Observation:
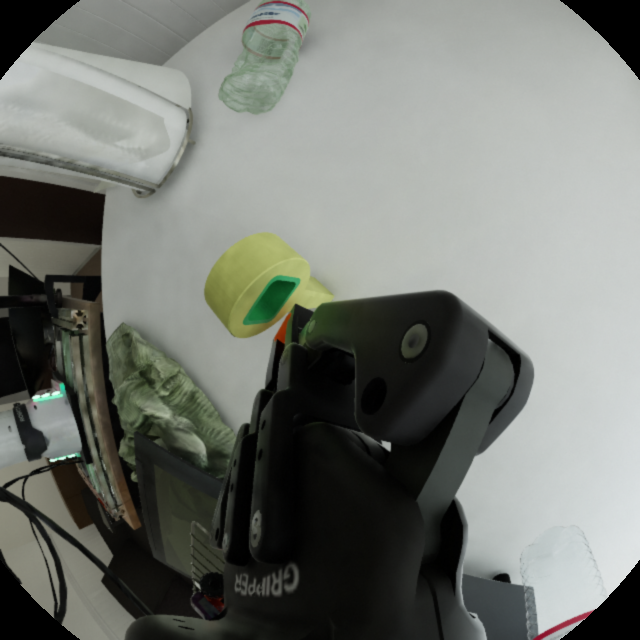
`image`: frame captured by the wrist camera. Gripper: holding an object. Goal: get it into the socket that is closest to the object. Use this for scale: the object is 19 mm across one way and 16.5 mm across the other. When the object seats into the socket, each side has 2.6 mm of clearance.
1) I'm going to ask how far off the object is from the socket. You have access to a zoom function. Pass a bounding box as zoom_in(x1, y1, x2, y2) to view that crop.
zoom_in(220, 260, 320, 360)
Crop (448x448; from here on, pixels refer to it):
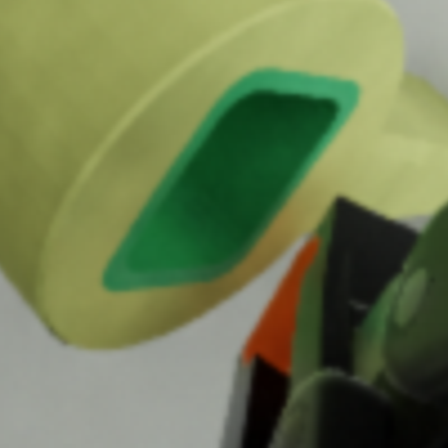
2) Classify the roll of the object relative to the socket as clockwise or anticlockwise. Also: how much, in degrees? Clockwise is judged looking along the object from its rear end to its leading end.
anticlockwise, 8°
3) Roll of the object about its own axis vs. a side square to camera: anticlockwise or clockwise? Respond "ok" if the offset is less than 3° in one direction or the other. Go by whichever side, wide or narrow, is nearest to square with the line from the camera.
anticlockwise
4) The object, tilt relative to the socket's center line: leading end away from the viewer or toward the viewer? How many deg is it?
toward, 11°
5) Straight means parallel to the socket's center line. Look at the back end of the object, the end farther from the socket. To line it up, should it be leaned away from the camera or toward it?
Toward it
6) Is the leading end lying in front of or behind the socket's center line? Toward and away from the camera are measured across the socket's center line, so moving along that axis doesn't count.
behind
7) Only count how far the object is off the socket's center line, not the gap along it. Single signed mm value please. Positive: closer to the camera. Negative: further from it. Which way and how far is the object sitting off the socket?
-12.4
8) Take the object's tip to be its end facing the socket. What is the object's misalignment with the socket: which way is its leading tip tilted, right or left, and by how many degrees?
Left, 10 degrees
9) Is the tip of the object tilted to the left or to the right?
The tip is tilted to the left.
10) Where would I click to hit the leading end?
(292,279)
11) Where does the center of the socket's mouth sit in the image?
(234,184)
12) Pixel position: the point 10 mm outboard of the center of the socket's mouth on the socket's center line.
(296,248)
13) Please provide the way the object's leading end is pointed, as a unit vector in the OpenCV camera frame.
[-0.82, -0.57, 0.06]
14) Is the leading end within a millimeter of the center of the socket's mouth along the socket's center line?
no
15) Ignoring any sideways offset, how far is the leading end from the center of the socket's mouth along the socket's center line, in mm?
7.5 mm
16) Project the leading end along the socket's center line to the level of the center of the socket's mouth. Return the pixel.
(249,235)
